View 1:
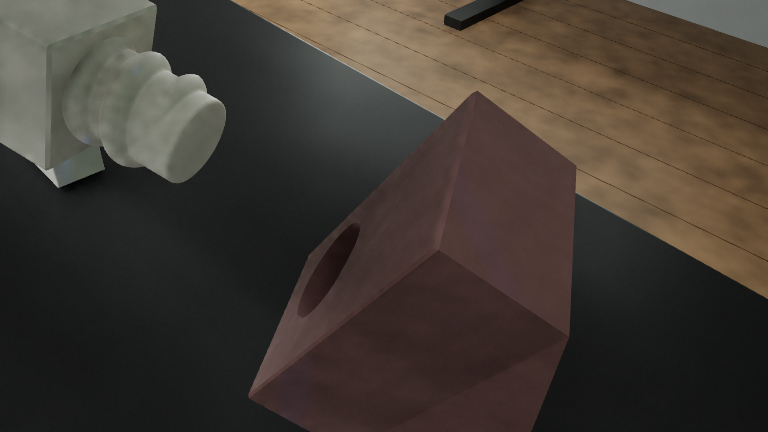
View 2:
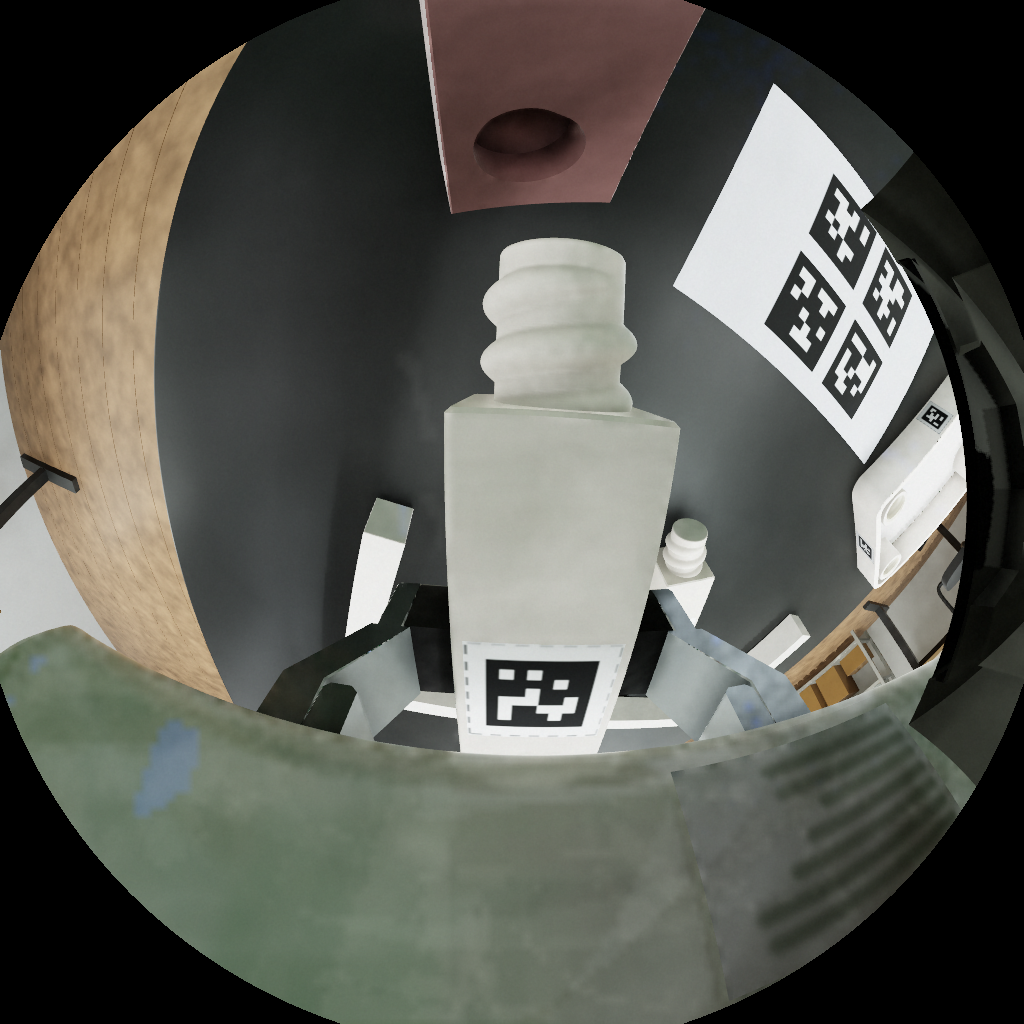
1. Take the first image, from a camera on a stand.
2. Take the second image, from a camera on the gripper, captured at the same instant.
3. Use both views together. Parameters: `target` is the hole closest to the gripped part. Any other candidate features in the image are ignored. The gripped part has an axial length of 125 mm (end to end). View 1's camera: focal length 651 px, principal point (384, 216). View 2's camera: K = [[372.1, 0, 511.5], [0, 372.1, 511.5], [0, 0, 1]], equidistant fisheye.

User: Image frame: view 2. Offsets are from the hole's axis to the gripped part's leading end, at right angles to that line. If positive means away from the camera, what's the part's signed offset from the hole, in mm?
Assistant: -8.6 mm

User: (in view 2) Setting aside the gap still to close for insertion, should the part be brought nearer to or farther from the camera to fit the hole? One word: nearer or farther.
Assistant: farther

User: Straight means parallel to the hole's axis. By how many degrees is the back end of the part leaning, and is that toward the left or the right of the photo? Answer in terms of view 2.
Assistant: 17°, toward the left.

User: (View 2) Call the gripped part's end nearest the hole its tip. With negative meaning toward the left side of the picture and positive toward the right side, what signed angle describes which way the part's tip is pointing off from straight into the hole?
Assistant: +17°

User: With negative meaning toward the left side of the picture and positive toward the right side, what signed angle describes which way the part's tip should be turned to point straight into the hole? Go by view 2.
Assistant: -17°

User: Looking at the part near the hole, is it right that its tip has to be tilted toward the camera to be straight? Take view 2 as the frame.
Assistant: No

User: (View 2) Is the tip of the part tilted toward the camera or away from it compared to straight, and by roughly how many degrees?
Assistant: Toward the camera, 12°

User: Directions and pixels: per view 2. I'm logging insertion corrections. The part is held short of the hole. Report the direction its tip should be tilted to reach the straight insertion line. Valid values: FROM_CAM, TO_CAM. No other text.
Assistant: FROM_CAM

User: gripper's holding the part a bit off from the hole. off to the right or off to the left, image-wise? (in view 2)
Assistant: to the left

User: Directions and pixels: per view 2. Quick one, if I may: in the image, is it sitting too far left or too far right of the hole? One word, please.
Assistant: left
